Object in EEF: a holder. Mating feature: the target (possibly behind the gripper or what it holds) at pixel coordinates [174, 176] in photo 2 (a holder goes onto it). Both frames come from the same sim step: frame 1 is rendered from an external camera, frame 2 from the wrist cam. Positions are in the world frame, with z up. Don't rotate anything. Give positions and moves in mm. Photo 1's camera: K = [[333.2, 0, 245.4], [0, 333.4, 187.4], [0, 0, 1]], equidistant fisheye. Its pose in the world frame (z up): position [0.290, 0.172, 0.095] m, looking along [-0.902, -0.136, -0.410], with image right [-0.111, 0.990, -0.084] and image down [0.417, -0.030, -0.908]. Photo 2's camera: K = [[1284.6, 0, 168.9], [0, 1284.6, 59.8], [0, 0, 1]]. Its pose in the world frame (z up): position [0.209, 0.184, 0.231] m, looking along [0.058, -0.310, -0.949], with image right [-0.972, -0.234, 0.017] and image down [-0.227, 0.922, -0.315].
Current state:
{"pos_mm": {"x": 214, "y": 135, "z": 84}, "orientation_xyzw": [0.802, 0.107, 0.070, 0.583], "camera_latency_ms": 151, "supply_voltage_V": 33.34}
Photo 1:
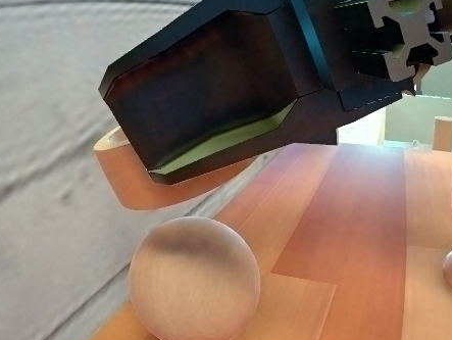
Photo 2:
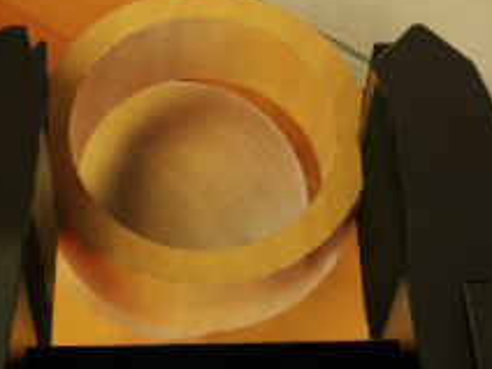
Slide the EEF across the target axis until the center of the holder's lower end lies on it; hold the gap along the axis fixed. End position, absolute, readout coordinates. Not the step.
{"x": 218, "y": 131, "z": 84}
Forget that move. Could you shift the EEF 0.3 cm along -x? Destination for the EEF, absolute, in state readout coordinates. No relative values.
{"x": 211, "y": 135, "z": 84}
